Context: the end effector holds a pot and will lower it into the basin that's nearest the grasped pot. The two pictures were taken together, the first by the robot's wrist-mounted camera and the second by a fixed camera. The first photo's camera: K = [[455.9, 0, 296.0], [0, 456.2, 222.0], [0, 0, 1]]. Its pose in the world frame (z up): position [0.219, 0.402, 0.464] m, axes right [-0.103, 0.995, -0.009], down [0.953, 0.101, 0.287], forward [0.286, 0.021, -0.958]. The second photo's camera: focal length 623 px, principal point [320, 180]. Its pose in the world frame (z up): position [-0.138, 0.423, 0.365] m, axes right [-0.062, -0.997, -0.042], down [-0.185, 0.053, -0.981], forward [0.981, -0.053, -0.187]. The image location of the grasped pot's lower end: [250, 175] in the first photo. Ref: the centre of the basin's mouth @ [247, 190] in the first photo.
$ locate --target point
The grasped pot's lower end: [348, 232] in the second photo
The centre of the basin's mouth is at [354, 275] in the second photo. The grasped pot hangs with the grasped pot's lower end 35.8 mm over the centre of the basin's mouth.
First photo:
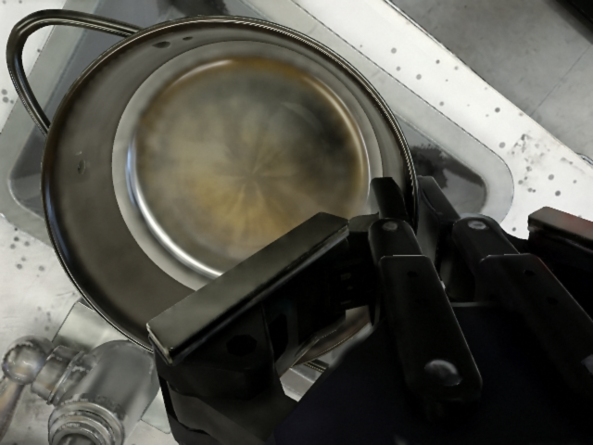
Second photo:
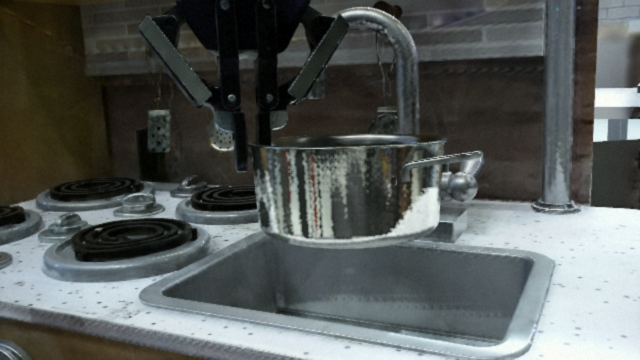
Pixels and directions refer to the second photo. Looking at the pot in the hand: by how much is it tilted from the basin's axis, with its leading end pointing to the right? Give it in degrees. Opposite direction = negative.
-1
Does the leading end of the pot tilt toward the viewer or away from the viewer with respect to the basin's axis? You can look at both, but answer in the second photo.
Toward
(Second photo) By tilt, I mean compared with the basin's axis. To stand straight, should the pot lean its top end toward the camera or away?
toward
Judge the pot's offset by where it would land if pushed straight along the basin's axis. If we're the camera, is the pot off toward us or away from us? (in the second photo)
toward us
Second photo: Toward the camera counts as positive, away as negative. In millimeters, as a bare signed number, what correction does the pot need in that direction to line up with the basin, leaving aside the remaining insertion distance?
-16.1
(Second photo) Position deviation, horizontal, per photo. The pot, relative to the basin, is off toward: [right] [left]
Left
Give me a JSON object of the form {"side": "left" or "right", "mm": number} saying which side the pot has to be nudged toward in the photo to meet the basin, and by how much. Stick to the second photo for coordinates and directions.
{"side": "right", "mm": 2.6}
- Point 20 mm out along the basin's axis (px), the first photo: [243, 199]
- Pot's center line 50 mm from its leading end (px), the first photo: [233, 209]
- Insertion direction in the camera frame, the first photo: [0.01, -0.29, 0.96]
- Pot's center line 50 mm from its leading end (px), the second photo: [347, 157]
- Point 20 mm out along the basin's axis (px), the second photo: [353, 247]
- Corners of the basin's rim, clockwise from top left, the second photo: [151, 295], [270, 232], [536, 256], [500, 349]
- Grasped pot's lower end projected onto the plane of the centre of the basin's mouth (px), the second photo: [350, 283]
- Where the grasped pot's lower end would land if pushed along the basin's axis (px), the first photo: [257, 163]
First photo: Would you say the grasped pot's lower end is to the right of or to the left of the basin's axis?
Right
